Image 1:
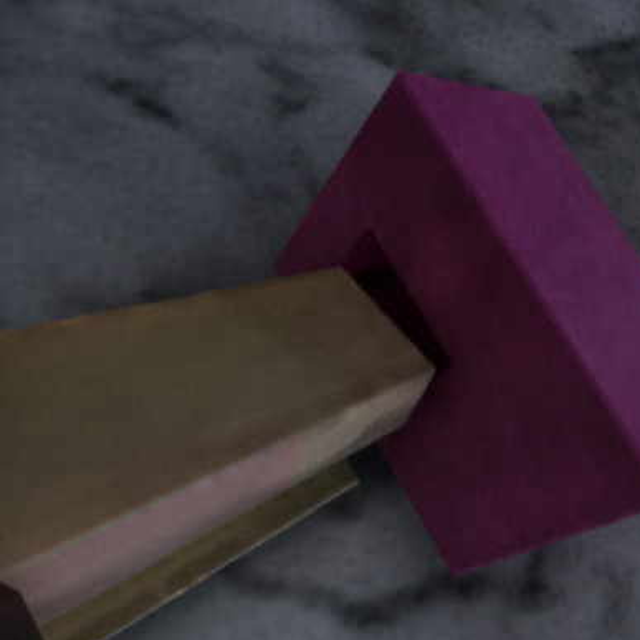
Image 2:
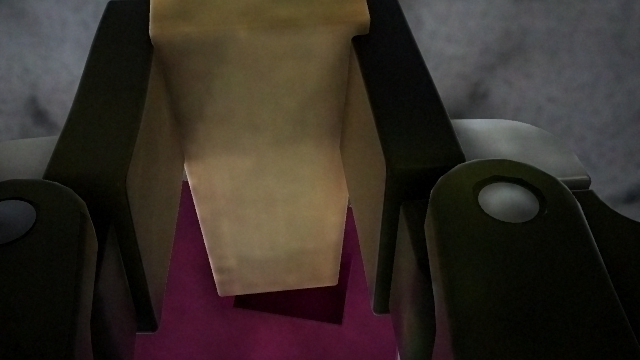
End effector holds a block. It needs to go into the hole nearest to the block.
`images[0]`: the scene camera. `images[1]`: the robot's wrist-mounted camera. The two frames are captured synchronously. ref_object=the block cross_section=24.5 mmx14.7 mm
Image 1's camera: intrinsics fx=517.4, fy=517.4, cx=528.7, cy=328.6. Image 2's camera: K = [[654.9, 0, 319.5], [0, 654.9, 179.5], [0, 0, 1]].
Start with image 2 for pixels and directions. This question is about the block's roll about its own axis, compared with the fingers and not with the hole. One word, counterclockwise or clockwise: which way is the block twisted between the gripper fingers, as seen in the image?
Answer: counterclockwise
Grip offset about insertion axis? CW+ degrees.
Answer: -2.3°
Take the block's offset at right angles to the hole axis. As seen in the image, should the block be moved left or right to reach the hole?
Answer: Right
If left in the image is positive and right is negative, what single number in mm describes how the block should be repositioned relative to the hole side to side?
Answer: -2.3 mm
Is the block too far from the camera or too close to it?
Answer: Too far from the camera, by 3.1 mm.
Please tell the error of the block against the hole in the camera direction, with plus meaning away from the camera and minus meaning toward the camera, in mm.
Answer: +3.1 mm
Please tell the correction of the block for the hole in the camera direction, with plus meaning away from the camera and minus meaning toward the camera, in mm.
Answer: -3.1 mm
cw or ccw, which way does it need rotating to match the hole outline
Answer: cw
